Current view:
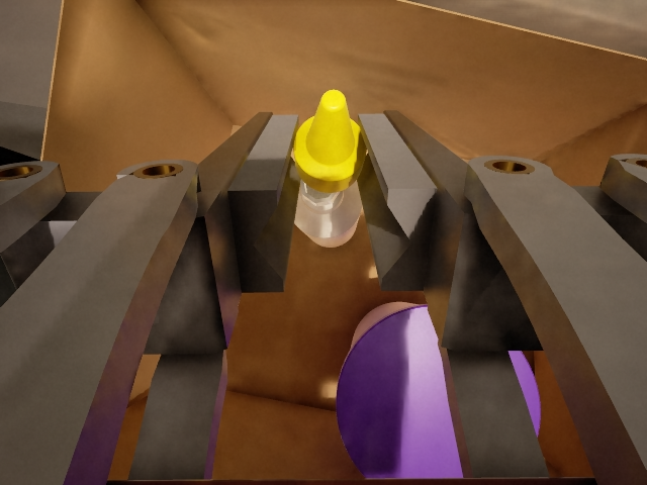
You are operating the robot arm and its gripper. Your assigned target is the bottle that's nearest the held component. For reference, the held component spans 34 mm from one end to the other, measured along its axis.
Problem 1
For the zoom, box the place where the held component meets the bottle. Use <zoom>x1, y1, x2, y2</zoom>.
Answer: <zoom>240, 80, 420, 260</zoom>
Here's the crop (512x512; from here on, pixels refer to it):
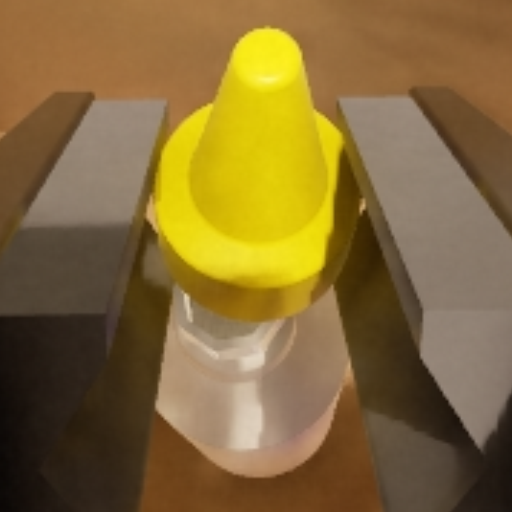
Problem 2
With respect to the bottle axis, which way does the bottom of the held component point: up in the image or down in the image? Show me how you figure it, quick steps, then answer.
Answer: Bottom at (254, 233)
30 mm back along its center line: (265, 83)
If it were straight, that would be at (238, 130)
The difference has a component of 48.1 px up in the image
At about 12.5 px/mm, that's 48.1 / 12.5 = 3.8 mm
Its rear end leans asin(3.8 / 30) = 7° that way, so its bottom points down in the image
Final answer: Down
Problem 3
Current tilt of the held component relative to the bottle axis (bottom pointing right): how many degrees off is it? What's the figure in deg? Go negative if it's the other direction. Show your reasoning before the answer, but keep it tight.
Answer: Bottom at (254, 233)
30 mm back along its center line: (265, 83)
If it were straight, that would be at (238, 130)
The difference has a component of 26.7 px right
At about 12.78 px/mm, that's 26.7 / 12.78 = 2.1 mm
Its rear end leans asin(2.1 / 30) = 4° that way, so its bottom points left
Final answer: -4
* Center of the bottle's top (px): (228, 295)
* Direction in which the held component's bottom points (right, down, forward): [-0.01, 0.19, 0.98]
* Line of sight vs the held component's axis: 23°
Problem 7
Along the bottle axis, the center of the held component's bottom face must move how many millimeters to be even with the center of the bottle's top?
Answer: Hard to tell from nearly end-on: roughly 26 to 42 mm. A look from the side would help.
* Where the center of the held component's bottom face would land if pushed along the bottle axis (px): (264, 297)
